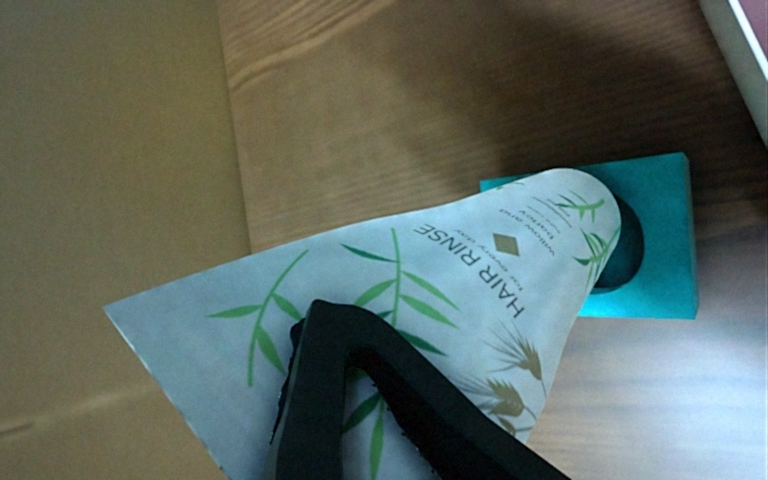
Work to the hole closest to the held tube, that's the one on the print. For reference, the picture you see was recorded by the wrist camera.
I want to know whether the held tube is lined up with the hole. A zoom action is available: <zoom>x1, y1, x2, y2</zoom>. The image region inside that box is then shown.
<zoom>370, 100, 720, 450</zoom>
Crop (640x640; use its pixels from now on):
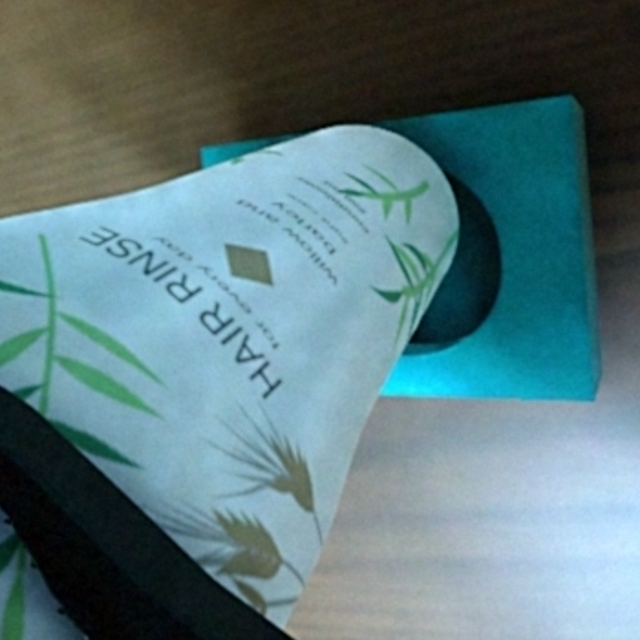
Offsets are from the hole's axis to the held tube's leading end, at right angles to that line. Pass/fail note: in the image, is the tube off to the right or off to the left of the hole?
Off to the left
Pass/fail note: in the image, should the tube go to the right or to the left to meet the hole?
To the right
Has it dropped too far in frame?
No
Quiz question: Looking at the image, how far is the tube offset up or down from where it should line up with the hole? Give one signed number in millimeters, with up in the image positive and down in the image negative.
+9.3 mm
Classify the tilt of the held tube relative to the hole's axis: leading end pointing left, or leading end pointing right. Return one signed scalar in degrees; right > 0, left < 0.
1
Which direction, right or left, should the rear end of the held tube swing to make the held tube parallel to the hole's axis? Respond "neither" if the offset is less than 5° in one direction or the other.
neither
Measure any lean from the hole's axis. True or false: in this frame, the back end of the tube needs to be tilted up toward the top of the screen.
True
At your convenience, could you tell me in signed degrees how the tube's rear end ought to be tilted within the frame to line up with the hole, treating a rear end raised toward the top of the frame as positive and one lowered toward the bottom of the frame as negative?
+11°
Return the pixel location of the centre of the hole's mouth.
(390, 257)
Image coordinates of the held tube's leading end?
(354, 221)
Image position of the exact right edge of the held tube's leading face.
(460, 222)
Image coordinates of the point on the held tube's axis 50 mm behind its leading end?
(284, 272)
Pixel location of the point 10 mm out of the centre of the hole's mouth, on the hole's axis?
(380, 259)
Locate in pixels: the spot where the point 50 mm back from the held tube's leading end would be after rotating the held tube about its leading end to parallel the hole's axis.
(286, 225)
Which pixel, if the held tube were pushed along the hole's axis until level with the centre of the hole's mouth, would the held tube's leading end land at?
(362, 221)
